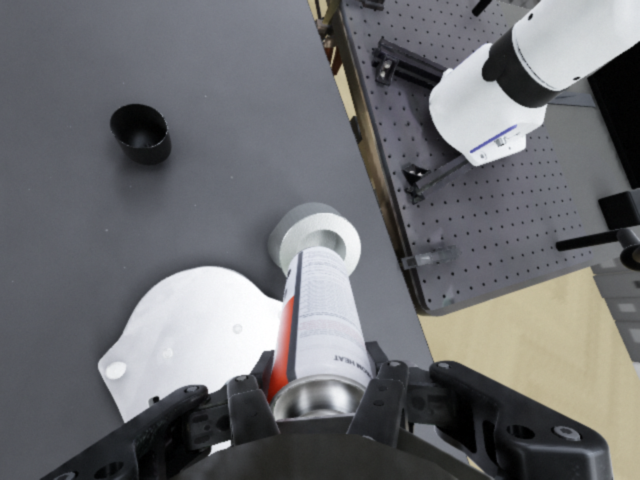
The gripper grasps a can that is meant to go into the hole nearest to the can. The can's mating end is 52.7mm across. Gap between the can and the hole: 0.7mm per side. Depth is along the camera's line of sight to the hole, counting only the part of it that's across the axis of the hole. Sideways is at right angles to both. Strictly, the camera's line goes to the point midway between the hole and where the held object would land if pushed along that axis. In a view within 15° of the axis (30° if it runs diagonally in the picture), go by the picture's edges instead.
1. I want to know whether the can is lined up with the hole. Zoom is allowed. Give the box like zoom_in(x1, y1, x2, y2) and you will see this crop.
zoom_in(240, 170, 530, 460)
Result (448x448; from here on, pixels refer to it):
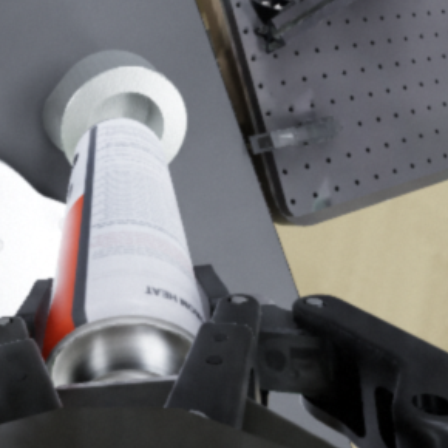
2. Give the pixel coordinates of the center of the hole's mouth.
[126, 129]
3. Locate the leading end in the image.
[119, 157]
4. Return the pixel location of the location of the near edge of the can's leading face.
[99, 121]
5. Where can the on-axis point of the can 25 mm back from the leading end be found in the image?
[120, 179]
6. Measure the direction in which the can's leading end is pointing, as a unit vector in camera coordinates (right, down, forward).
[-0.03, -0.37, 0.93]
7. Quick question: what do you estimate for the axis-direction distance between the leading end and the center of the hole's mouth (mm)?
37 mm
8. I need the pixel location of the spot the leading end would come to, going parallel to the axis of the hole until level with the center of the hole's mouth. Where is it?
[106, 131]
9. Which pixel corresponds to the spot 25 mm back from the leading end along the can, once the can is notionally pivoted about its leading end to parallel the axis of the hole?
[129, 178]
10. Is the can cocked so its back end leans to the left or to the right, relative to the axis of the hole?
left
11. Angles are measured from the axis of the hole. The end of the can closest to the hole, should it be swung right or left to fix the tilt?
It should be swung left.
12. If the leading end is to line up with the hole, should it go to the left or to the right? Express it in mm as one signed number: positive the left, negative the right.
-12
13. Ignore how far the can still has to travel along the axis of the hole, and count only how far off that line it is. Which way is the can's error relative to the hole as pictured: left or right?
Left
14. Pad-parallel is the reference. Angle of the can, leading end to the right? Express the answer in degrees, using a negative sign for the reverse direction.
-0.1
